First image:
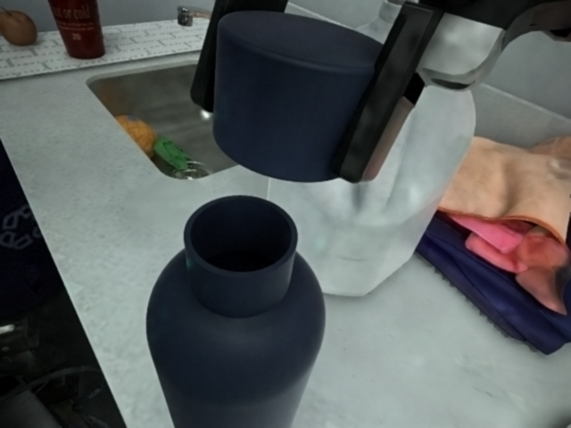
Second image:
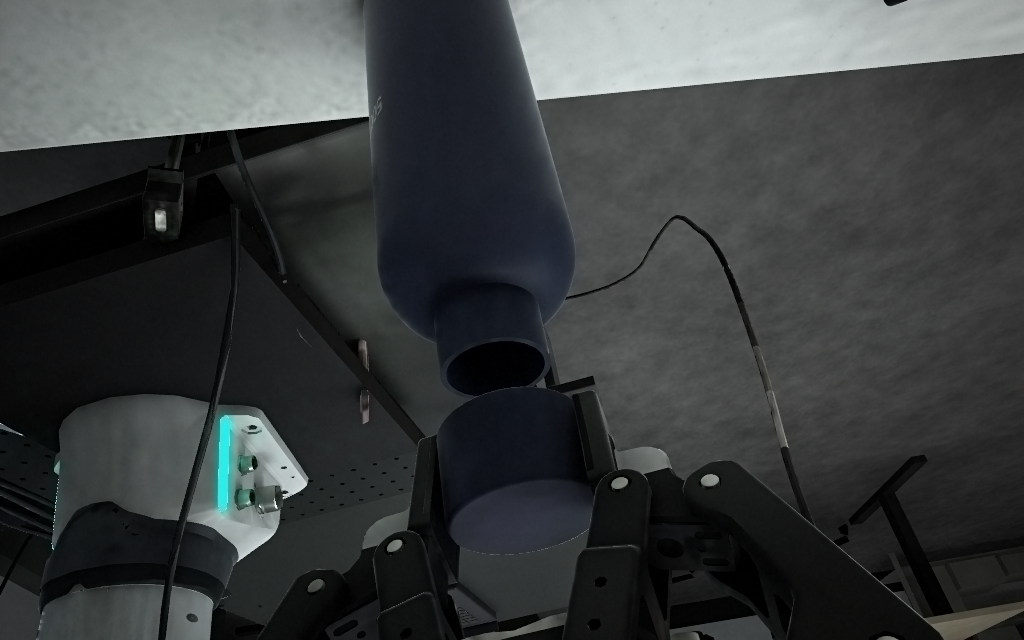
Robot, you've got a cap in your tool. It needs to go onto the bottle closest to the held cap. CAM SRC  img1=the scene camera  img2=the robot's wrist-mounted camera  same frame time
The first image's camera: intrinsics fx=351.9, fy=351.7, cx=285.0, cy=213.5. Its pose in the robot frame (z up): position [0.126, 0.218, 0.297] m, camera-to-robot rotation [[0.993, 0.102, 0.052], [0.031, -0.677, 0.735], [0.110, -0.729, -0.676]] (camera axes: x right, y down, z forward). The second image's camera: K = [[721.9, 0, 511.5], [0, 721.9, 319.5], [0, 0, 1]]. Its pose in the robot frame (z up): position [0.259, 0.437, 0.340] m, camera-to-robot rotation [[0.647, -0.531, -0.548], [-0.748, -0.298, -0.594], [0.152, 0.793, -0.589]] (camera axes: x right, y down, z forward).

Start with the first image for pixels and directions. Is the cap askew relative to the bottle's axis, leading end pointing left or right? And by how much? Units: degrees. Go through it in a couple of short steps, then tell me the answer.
Leading end at [287, 140]
20 mm back along its center line: [302, 69]
If it were straight, that would be at [296, 70]
The difference has a component of 5.3 px right
At about 4.0 px/mm, that's 5.3 / 4.0 = 1.3 mm
Its back end leans asin(1.3 / 20) = 4° that way, so its leading end points left
Answer: left, 4°

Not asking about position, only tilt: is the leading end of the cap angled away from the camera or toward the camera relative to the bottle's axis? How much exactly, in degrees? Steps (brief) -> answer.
If it were straight, the cap would be seen about 59° from end-on
It's seen about 62° from end-on
Its back end leans 62 - 59 = 3° away from the camera, so its leading end points toward the camera
Answer: toward, 3°

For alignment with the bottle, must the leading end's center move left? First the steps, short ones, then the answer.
Leading end at [287, 140], bottle at [242, 231]
Gap along the axis ≈ 29.7 mm
Pushed straight on, it lands at [277, 215]
Its miss has a component of 34.3 px right
Scale that way ≈ 3.01 px/mm
Offset = 34.3 / 3.01 = 11.4 mm
Answer: yes

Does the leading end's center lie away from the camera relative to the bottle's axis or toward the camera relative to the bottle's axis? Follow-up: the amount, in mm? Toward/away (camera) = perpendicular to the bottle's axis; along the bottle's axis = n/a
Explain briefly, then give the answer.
The first image: leading end at [287, 140], bottle at [242, 231]
The second image: leading end at [510, 429], bottle at [495, 370]
Let g be the gap along the axis, d the offset away from the first image's camera, and s the offset to the right in the first image
s ≈ 11.4 mm
In the first image it looks 26.5 mm out along the axis: 0.69 g + 0.72 d - 0.05 s = 26.5
In the second image it looks 17.3 mm out along the axis: 0.84 g - 0.37 d - 0.39 s = 17.3
Solving: g = 29.8 mm, d = 9.0 mm
Answer: away, 9.0 mm
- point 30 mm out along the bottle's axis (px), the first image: [245, 153]
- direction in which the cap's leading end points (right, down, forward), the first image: [-0.18, 0.75, 0.64]
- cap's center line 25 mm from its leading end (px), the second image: [525, 509]
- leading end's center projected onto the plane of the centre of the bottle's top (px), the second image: [495, 344]

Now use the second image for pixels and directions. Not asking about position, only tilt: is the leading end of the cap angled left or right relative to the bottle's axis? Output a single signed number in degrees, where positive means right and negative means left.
-1

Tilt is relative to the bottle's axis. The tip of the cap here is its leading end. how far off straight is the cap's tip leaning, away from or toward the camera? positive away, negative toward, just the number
+5°

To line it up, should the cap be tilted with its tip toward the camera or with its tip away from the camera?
Tilt it 5° with its tip toward the camera.

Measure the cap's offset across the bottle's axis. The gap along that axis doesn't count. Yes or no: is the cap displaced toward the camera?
Yes

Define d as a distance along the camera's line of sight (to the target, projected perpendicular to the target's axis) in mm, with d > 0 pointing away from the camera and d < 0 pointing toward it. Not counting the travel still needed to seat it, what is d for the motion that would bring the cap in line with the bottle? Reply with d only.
14.5
